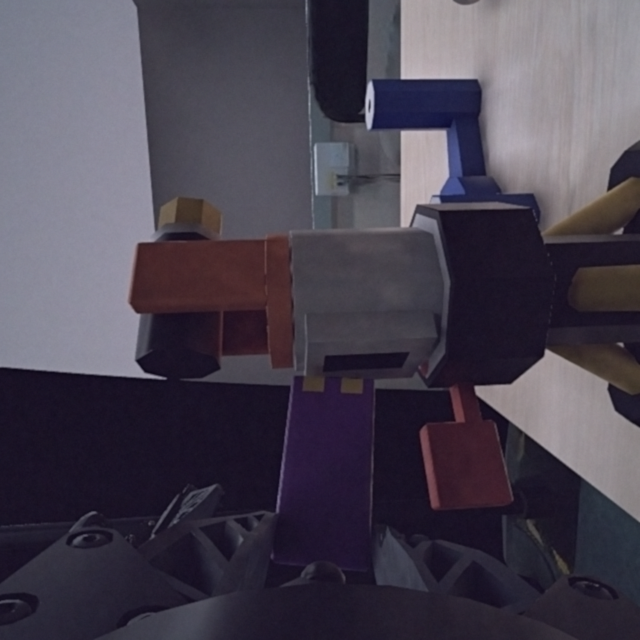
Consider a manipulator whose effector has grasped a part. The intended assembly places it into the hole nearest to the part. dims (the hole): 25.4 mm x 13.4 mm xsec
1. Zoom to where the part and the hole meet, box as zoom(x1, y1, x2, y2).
zoom(210, 250, 520, 560)
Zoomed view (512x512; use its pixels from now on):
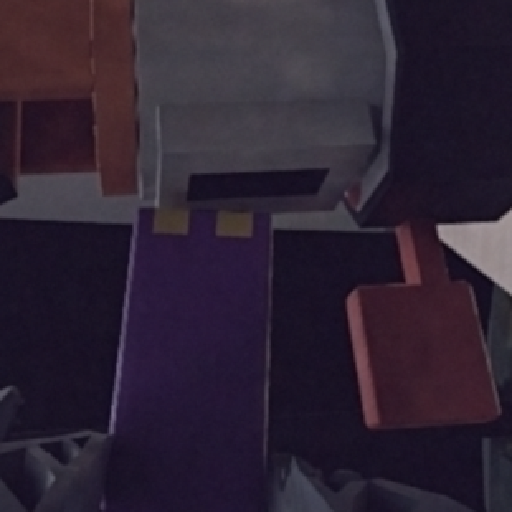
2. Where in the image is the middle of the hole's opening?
[256, 185]
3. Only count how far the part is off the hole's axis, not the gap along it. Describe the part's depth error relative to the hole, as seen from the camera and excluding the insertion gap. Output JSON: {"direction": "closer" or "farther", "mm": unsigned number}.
{"direction": "farther", "mm": 1.2}
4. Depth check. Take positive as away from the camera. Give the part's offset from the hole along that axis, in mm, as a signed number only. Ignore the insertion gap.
+1.2
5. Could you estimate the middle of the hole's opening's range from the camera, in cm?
14.4 cm
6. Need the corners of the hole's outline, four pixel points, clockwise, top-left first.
[188, 173], [333, 167], [317, 195], [185, 201]
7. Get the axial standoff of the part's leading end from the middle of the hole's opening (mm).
5.2 mm
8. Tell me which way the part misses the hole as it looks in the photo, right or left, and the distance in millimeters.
Left, 9.8 millimeters
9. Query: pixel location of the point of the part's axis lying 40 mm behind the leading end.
[188, 459]
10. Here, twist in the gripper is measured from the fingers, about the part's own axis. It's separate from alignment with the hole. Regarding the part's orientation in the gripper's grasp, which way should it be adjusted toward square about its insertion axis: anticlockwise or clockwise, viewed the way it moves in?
Clockwise
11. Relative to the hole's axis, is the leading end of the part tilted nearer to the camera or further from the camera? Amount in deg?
Further, 2°
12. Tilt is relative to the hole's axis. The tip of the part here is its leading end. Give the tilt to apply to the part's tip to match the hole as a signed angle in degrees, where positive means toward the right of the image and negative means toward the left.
-8°
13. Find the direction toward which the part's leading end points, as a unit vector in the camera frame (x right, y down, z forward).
[0.08, -0.88, 0.47]
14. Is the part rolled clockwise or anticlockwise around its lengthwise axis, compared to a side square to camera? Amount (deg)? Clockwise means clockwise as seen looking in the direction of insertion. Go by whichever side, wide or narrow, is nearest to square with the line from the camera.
Anticlockwise, 5°
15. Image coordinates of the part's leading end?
[205, 219]
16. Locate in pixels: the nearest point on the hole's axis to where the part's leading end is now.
[259, 212]
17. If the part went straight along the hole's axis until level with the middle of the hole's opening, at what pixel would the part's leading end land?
[203, 192]
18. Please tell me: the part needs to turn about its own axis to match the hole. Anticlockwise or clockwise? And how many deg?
Clockwise, 8°
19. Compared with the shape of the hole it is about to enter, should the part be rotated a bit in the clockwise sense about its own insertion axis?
Yes
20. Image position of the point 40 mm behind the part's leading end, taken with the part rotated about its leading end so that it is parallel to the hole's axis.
[226, 460]
